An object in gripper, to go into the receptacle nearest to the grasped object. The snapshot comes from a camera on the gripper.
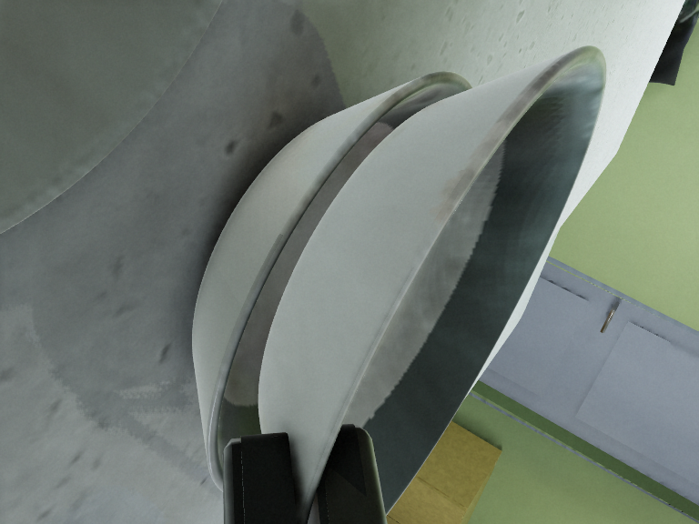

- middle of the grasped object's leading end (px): [361, 268]
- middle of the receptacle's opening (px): [364, 292]
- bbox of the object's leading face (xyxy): [252, 106, 449, 419]
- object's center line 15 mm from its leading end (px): [440, 312]
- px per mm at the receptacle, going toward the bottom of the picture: 5.1
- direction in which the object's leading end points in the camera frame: [-0.83, -0.45, 0.34]
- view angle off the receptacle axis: 72 deg
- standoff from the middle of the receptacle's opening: 4.9 mm
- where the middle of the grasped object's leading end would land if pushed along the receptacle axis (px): [337, 255]
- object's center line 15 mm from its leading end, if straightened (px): [440, 311]
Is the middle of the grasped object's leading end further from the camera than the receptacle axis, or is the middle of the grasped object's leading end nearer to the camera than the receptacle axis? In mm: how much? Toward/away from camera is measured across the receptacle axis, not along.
22.8 mm nearer
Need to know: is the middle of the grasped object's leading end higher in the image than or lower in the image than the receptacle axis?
higher
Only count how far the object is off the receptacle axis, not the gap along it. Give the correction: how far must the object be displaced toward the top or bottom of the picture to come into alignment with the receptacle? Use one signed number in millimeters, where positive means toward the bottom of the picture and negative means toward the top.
+3.4 mm
